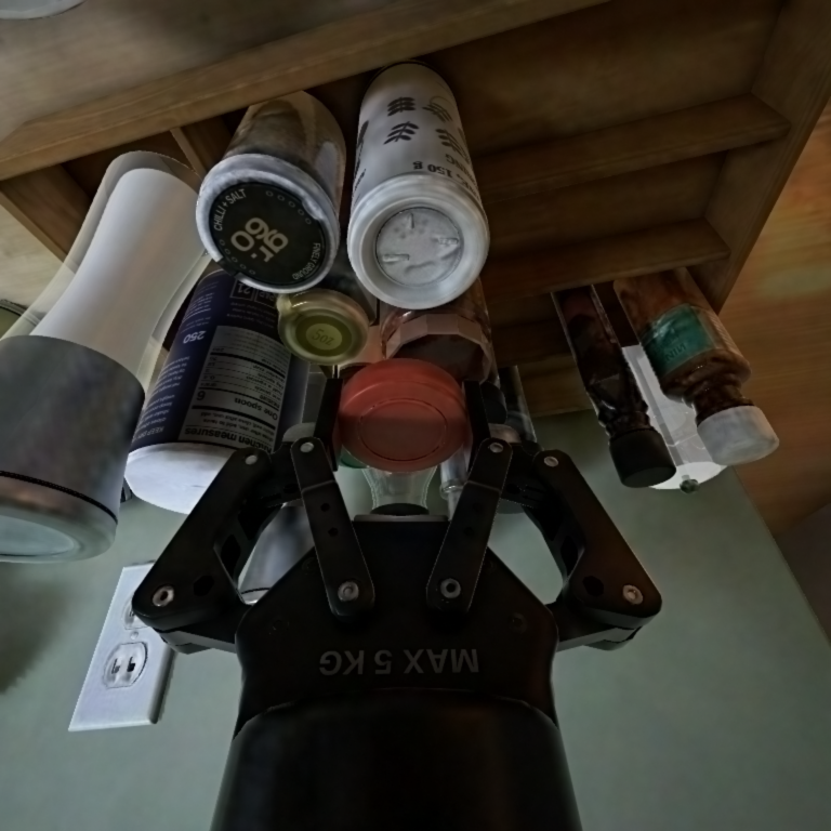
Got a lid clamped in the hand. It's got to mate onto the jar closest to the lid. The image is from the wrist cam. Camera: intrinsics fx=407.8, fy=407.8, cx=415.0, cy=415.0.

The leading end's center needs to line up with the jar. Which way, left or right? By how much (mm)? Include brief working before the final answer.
Leading end at [402, 408], jar at [438, 370]
Gap along the axis ≈ 17.7 mm
Pushed straight on, it lands at [401, 378]
Its miss has a component of 37.0 px left
Scale that way ≈ 2.15 px/mm
Offset = 37.0 / 2.15 = 17.2 mm
Final answer: 17.2 mm right

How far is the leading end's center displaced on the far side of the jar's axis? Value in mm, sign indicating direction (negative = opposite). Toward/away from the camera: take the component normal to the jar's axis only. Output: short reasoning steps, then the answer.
Leading end at [402, 408], jar at [438, 370]
Gap along the axis ≈ 17.7 mm
Pushed straight on, it lands at [401, 378]
Its miss has a component of 5.8 px to the far side
Scale that way ≈ 1.4 px/mm
Offset = 5.8 / 1.4 = 4.1 mm
Final answer: 4.1

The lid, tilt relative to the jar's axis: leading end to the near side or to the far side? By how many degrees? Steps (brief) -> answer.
Leading end at [402, 408]
10 mm back along its center line: [402, 424]
If it were straight, that would be at [402, 427]
The difference has a component of 2.6 px to the near side
At about 1.29 px/mm, that's 2.6 / 1.29 = 2.0 mm
Its rear end leans asin(2.0 / 10) = 12° that way, so its leading end points to the far side
Final answer: 12° to the far side
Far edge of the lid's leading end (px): [406, 450]
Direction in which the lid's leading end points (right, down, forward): [-0.03, -0.69, 0.73]
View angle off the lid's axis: 42°
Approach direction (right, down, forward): [-0.04, -0.82, 0.57]
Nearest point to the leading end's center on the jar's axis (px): [441, 401]
